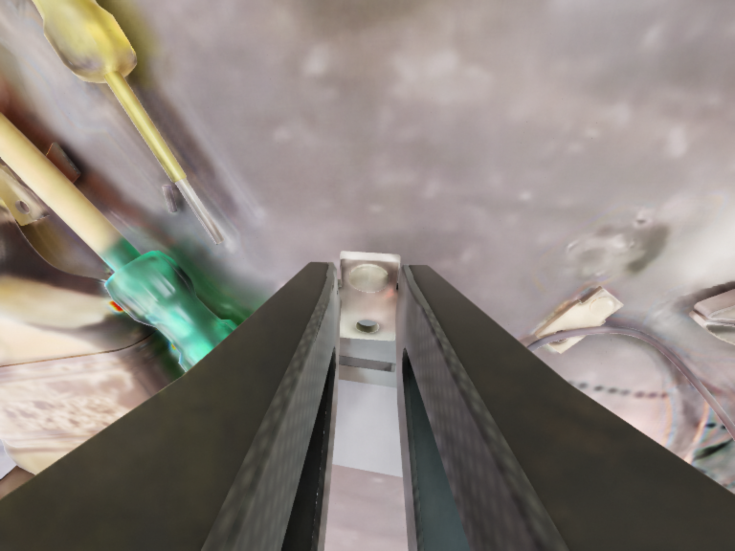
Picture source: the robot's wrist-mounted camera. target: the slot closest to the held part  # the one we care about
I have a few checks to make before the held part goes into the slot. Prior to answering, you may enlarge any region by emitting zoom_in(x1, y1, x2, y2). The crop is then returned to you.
zoom_in(250, 170, 500, 420)
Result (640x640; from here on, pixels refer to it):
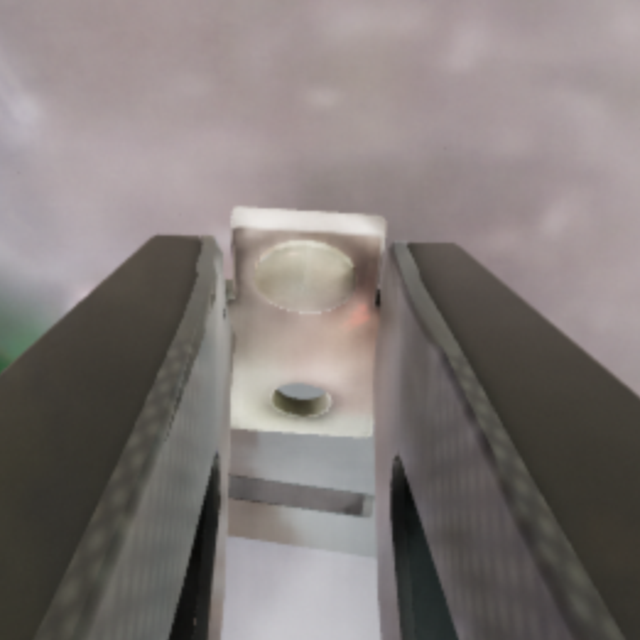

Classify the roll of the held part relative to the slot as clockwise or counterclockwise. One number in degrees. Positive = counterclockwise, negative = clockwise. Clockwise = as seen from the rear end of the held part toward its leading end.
7

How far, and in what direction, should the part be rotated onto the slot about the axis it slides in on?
7 degrees clockwise

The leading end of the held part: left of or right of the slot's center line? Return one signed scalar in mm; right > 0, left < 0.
0.5

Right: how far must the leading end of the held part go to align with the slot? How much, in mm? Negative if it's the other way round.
-0.5

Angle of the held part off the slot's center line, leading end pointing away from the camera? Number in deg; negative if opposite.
22

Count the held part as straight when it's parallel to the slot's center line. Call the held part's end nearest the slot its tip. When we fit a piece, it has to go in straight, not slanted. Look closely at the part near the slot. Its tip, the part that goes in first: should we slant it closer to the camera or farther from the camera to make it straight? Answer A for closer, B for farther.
A

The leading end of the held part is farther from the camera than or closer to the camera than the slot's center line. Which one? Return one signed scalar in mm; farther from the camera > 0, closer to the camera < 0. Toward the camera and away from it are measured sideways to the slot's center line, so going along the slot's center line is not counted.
-2.0

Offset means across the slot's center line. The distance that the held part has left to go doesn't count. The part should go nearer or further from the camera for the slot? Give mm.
Further, 2.0 mm.

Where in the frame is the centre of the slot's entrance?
x=291, y=495

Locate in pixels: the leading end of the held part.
x=299, y=425

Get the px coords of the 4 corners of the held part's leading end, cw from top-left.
x=230, y=412, x=371, y=422, x=370, y=439, x=227, y=429

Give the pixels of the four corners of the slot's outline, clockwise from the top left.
x=225, y=475, x=365, y=494, x=361, y=516, x=217, y=495

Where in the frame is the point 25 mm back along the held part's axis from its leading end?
x=308, y=226

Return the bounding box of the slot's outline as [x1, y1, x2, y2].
[217, 475, 365, 516]

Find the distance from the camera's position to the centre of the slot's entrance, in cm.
8.3 cm

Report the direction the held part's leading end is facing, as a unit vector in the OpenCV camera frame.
[-0.02, 0.67, 0.75]

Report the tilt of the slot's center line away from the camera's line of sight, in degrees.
49°

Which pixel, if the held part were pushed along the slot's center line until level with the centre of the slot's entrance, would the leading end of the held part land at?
x=296, y=509
